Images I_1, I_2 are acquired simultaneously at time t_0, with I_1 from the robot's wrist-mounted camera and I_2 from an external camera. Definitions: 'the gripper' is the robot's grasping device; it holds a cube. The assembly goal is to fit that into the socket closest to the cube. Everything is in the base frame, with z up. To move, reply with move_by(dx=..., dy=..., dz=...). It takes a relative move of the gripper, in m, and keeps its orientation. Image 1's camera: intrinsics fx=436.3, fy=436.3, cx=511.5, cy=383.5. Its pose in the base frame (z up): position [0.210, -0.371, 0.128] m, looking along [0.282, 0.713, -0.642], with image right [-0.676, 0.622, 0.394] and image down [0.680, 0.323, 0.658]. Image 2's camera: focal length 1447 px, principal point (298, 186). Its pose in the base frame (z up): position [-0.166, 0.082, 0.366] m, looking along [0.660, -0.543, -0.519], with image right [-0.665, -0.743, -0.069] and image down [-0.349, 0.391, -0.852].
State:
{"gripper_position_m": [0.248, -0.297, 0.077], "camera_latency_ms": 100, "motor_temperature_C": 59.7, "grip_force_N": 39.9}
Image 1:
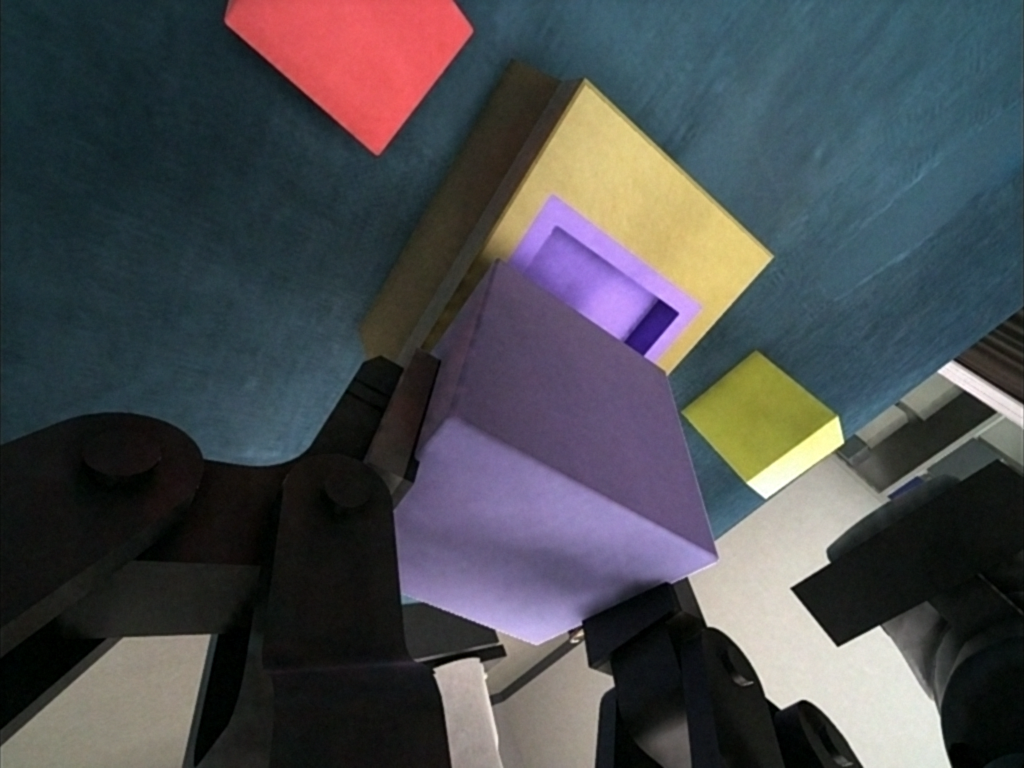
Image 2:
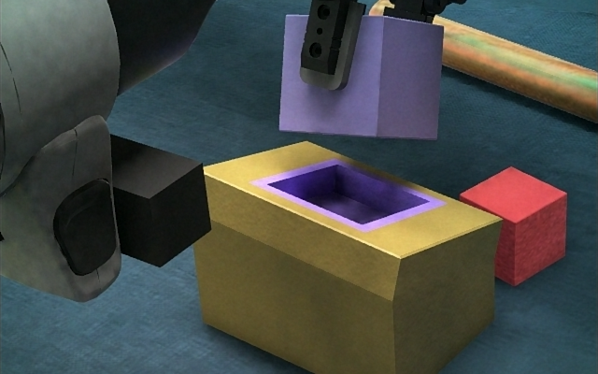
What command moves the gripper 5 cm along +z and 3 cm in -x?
move_by(dx=-0.030, dy=0.000, dz=0.050)
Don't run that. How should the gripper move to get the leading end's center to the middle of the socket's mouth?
move_by(dx=-0.013, dy=0.019, dz=-0.015)
